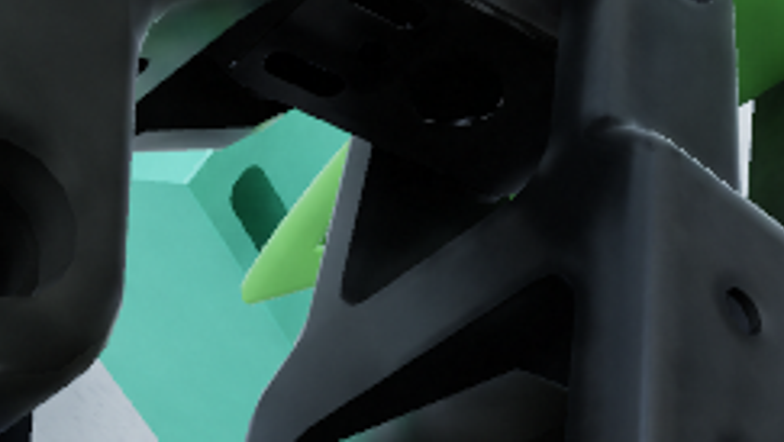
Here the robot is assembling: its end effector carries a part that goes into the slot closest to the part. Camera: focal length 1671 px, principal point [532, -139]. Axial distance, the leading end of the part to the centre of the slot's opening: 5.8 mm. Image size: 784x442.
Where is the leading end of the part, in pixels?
[249, 289]

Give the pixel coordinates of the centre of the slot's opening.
[269, 225]

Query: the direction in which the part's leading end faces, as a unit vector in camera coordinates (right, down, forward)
[-0.74, 0.53, 0.40]

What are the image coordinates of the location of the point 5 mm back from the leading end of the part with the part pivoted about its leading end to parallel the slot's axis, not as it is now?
[284, 293]

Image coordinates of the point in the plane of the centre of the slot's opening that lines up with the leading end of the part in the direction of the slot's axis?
[211, 284]

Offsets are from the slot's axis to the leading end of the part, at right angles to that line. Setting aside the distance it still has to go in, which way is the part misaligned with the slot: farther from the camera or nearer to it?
Nearer

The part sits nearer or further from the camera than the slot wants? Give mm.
Nearer, 7.9 mm.

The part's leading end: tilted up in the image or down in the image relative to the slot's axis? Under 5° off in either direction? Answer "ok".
Down

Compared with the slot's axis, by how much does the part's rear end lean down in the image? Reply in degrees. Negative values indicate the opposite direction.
-30
